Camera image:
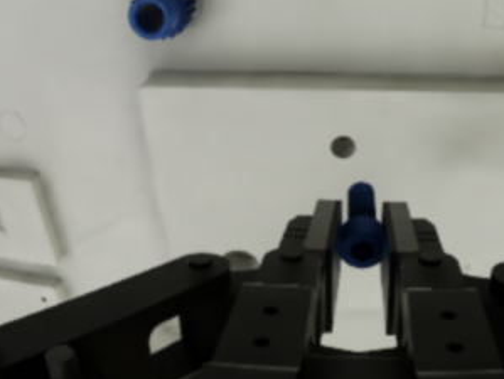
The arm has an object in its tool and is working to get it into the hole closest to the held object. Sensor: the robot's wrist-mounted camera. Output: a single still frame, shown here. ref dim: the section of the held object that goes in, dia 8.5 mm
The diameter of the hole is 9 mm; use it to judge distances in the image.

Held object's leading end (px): [361, 192]
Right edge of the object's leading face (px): [374, 192]
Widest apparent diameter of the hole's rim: 25 px
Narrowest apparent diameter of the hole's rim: 22 px
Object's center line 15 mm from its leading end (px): [361, 221]
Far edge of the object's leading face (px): [360, 202]
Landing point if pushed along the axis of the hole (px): [360, 142]
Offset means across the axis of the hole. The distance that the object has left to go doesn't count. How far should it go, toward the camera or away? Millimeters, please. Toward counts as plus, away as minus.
-2.5 mm
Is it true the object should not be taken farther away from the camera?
No
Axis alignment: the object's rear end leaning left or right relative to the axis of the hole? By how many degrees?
1° right
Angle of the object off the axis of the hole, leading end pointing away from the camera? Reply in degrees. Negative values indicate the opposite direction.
0
